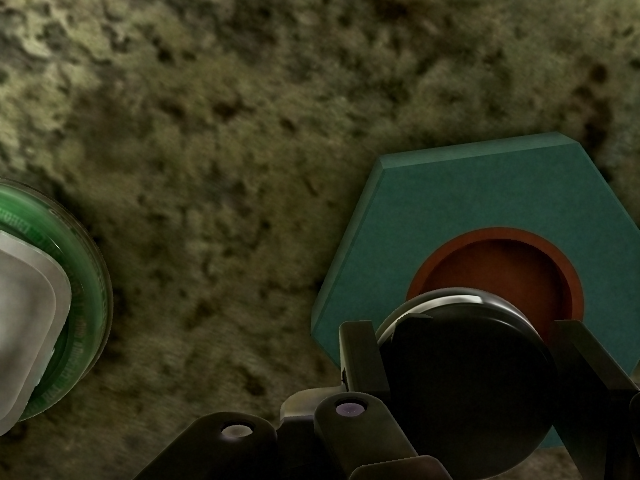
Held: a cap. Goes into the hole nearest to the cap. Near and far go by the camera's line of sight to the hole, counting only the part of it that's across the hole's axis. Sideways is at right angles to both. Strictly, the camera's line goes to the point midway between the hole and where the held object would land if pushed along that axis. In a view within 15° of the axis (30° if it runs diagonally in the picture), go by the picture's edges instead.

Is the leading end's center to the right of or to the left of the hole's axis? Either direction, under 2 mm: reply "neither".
Left
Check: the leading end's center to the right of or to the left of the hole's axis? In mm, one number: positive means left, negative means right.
14.8
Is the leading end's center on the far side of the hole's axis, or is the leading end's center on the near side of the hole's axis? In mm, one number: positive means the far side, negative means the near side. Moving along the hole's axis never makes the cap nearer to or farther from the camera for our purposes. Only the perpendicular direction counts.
-8.5
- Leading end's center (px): (453, 371)
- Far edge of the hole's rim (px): (522, 377)
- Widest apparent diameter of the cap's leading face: 180 px
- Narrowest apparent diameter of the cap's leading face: 163 px
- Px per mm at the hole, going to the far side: 3.4
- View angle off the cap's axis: 26°
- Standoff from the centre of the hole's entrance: 37.8 mm
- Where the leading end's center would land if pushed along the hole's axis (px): (431, 309)
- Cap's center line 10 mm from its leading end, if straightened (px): (461, 392)
